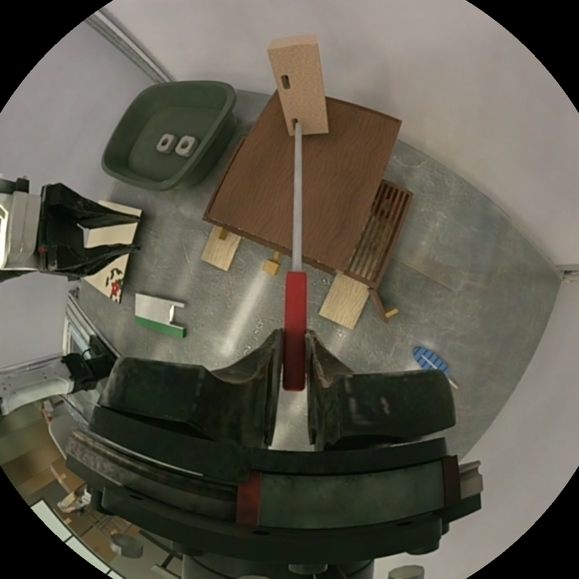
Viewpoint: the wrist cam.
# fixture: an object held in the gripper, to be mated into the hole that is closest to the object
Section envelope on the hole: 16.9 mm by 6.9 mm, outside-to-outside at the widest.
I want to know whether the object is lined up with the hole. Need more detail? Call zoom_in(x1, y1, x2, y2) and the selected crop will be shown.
zoom_in(250, 90, 350, 190)
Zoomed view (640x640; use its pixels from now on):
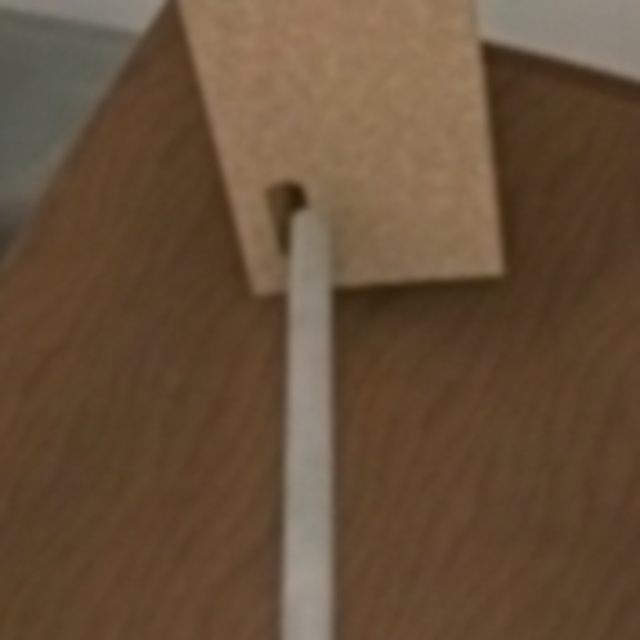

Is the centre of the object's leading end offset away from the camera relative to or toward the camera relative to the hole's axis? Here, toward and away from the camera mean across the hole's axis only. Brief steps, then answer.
Leading end at x=310, y=246, hole at x=291, y=220
Gap along the axis ≈ 12.1 mm
Pushed straight in, it lands at x=312, y=210
Its miss has a component of 10.9 px toward the camera
Scale that way ≈ 4.56 px/mm
Offset = 10.9 / 4.56 = 2.4 mm
Final answer: toward

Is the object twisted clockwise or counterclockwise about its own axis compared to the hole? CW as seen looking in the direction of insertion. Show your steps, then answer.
Across its leading end, its midline runs from x=292, y=246 to x=329, y=246
Matched to the hole, that would run from x=293, y=248 to x=328, y=244
So it's rolled about 9° clockwise
Final answer: clockwise

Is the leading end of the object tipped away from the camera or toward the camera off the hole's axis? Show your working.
If it were straight, the object would be seen about 33° from end-on
It's seen about 35° from end-on
Its back end leans 35 - 33 = 2° away from the camera, so its leading end points toward the camera
Final answer: toward

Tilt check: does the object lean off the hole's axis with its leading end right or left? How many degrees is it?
left, 2°

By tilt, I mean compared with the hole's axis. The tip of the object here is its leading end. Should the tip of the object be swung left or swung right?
It should be swung right.

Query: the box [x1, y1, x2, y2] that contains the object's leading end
[292, 208, 329, 282]

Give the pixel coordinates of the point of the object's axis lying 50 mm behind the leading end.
x=309, y=432

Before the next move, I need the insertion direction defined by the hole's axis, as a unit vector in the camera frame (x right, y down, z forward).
[0.05, -0.95, 0.30]

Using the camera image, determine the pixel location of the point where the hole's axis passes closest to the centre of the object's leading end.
x=288, y=255

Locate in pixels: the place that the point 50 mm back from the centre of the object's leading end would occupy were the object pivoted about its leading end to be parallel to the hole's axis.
x=300, y=425
